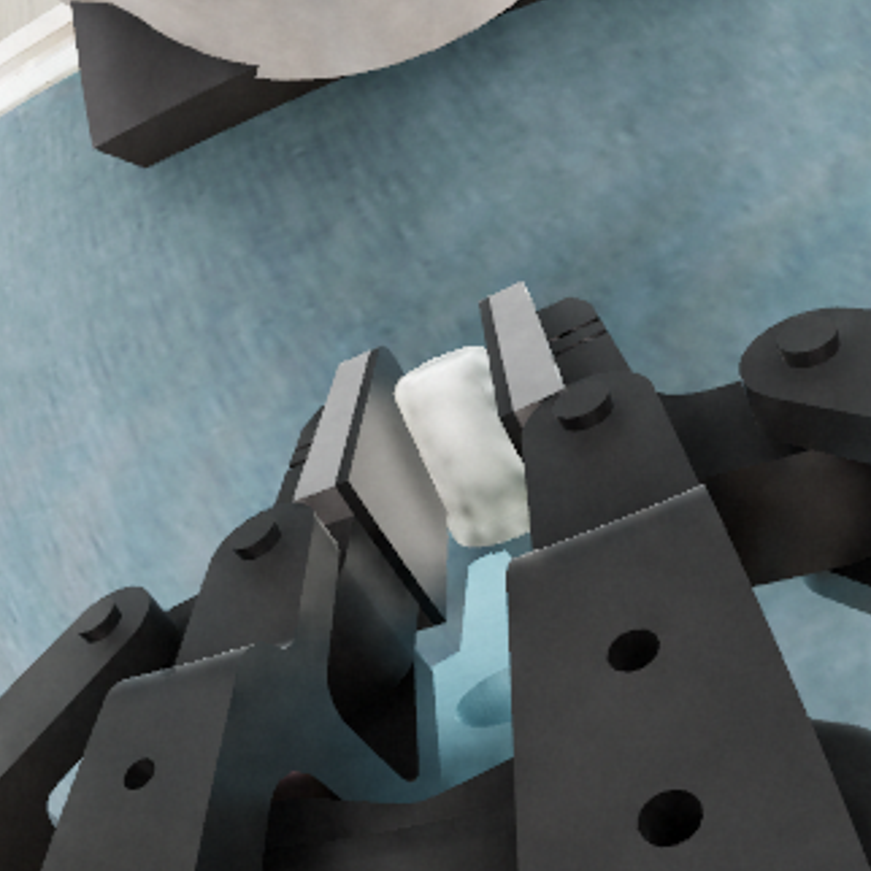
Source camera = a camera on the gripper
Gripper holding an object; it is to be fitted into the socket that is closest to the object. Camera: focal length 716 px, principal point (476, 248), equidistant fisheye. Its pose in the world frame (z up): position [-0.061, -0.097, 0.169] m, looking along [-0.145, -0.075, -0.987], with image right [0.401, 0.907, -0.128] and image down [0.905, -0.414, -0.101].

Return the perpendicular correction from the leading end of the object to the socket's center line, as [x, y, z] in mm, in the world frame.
[0.0, -9.0, 4.5]
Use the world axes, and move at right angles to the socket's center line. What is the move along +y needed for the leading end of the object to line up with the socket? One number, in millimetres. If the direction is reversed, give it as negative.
-9.0
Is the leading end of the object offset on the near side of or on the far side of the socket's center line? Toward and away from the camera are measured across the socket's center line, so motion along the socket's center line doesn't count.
Far side
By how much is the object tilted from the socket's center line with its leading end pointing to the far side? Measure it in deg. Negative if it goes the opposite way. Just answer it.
10.4
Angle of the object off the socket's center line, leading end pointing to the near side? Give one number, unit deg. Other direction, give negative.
-10.4
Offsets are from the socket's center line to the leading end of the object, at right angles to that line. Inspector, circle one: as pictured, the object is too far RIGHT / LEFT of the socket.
Right
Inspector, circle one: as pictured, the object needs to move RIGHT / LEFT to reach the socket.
Left
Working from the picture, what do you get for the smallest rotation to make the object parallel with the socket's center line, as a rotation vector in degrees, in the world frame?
[0, -11, 1]
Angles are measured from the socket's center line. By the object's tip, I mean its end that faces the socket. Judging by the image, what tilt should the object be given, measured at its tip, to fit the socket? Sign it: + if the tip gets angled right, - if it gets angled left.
-1.9°
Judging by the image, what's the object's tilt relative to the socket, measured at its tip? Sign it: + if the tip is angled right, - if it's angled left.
1.9°
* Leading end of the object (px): (509, 514)
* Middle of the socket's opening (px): (513, 690)
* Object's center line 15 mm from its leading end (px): (463, 419)
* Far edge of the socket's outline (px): (505, 667)
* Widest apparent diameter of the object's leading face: 119 px
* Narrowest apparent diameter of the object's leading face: 45 px
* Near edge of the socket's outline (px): (523, 716)
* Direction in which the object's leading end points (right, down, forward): [0.41, 0.91, 0.04]
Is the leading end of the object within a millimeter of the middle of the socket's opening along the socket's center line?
No
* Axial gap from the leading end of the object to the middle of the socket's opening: 23.5 mm
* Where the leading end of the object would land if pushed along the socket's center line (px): (575, 655)
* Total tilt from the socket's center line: 10.5°
